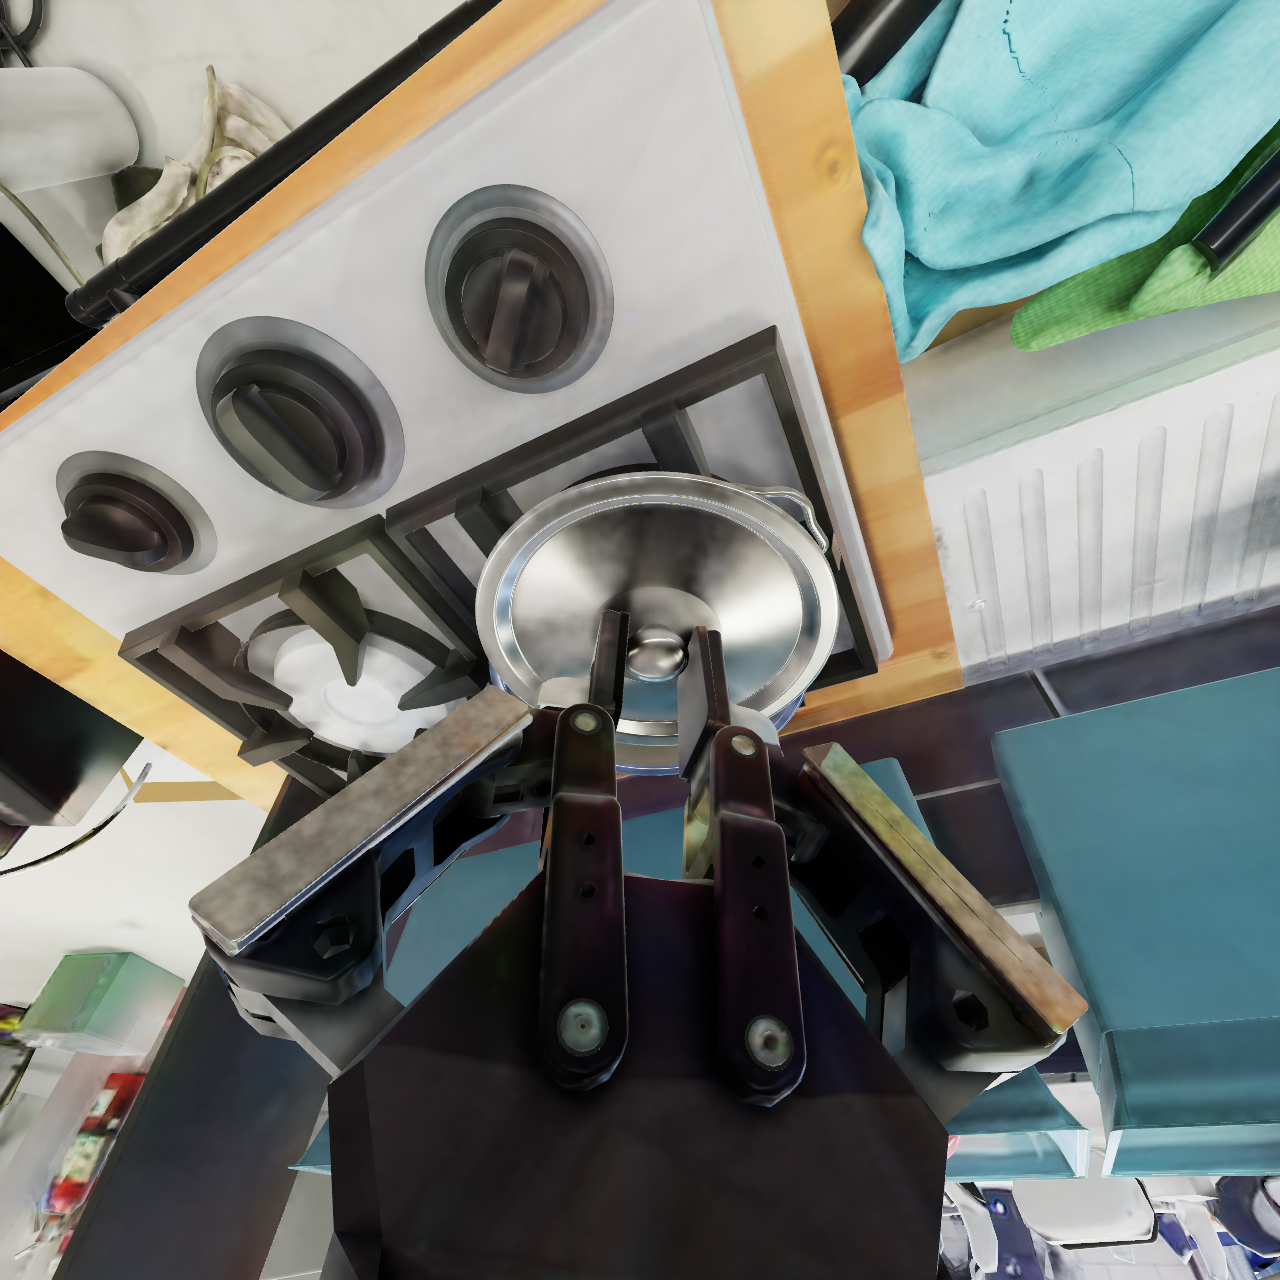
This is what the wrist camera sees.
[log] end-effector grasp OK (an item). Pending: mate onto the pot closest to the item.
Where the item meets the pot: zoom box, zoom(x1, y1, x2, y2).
zoom(370, 150, 1120, 900)
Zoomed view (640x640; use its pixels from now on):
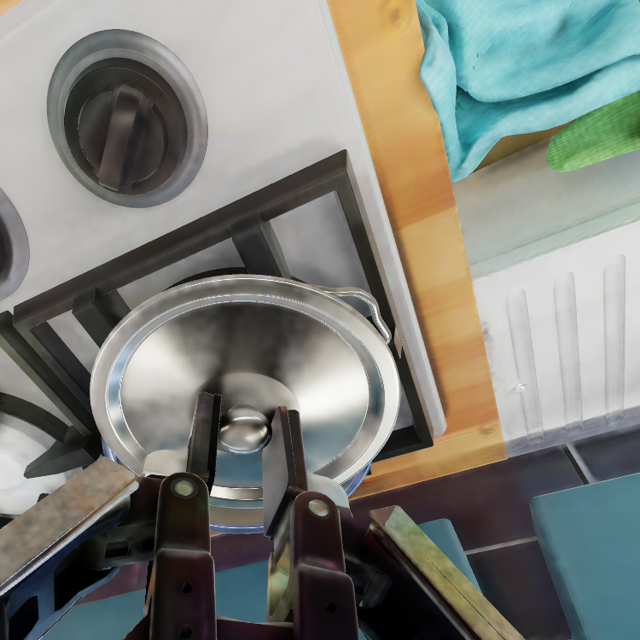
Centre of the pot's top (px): [237, 455]
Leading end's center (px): [243, 407]
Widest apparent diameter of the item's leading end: 264 px
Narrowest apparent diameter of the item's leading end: 198 px
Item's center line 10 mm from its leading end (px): [243, 429]
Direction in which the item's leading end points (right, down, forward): [0.03, -0.69, 0.73]
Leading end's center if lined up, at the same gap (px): [237, 456]
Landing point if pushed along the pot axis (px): [243, 406]

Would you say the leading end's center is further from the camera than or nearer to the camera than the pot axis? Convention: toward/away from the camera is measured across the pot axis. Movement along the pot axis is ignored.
Nearer

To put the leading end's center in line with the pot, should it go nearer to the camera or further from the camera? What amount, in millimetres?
Further, 24 mm

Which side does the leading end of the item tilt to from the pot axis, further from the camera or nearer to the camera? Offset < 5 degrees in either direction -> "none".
none
